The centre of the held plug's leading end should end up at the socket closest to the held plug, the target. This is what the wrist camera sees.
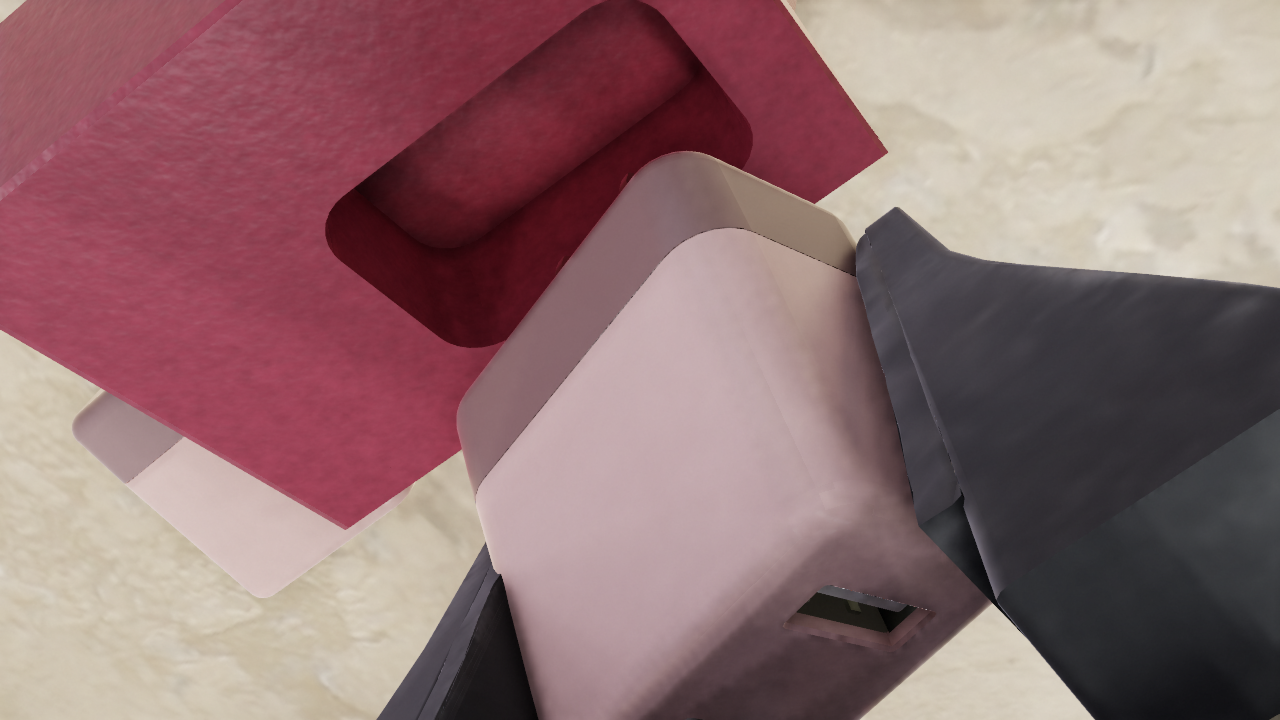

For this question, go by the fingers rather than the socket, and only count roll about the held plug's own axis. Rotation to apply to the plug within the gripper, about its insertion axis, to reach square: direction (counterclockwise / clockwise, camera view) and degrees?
clockwise, 15°
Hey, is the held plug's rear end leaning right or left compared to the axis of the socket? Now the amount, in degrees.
Left, 1°
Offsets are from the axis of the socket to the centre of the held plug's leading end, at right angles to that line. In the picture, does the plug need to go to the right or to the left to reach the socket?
It needs to go to the left.
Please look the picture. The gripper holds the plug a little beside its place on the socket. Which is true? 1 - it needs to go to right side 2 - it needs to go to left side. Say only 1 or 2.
2
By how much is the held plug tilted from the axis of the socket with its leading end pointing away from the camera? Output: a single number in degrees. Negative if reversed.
0
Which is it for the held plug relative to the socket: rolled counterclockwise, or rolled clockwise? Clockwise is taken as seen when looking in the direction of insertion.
Counterclockwise
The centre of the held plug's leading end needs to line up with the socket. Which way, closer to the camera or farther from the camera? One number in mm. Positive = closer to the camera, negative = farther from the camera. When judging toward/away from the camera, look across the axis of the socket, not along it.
1.4
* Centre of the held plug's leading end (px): [605, 222]
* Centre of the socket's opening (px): [544, 188]
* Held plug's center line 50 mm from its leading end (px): [746, 573]
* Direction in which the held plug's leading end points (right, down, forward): [-0.26, -0.68, 0.68]
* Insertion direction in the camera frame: [-0.28, -0.69, 0.67]
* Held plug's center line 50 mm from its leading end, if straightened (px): [753, 573]
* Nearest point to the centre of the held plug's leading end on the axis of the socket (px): [560, 231]
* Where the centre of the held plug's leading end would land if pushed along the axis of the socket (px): [588, 181]
